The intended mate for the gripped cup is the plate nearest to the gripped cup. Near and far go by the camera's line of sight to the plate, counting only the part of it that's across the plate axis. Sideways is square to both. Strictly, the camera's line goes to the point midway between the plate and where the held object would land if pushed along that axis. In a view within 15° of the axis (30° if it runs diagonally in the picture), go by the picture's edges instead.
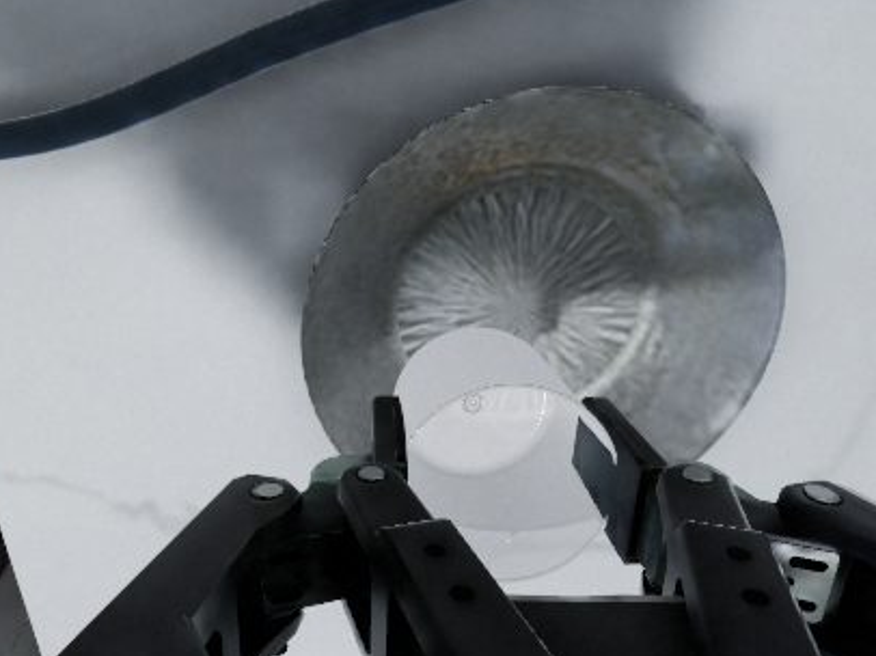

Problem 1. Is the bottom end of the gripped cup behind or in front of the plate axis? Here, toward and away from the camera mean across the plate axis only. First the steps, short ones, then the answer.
Leading end at (472, 402), plate at (541, 343)
Gap along the axis ≈ 5.1 mm
Pushed straight in, it lands at (469, 393)
Its miss has a component of 13.4 px away from the viewer
Scale that way ≈ 3.09 px/mm
Offset = 13.4 / 3.09 = 4.3 mm
Final answer: Behind
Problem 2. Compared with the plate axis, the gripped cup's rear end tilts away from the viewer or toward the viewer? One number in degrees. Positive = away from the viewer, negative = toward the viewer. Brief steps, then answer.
If it were straight, the gripped cup would be seen about 32° from end-on
It's seen about 24° from end-on
Its rear end leans 32 - 24 = 8° toward the viewer, so its leading end points away from the viewer
Final answer: -8
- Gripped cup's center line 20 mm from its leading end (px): (484, 432)
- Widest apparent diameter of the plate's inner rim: 492 px
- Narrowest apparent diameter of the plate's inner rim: 417 px
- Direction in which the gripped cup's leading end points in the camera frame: [0.01, -0.31, 0.95]
